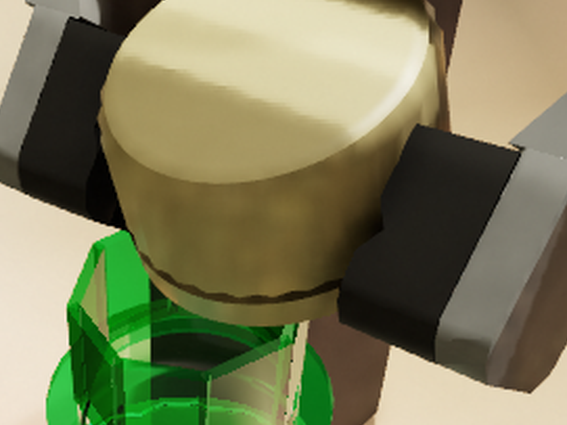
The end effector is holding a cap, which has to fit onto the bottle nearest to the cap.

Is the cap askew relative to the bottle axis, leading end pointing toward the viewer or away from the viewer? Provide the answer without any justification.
away
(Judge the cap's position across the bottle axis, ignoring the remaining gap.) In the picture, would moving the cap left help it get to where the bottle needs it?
Yes
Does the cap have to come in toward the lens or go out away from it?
in
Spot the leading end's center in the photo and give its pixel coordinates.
x=286, y=202
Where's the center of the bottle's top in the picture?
x=189, y=290
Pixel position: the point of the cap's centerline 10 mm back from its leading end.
x=272, y=130
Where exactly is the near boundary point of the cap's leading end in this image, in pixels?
x=285, y=325
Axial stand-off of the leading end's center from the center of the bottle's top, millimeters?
7.4 mm
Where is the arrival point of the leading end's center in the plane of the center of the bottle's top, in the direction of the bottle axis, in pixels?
x=281, y=257
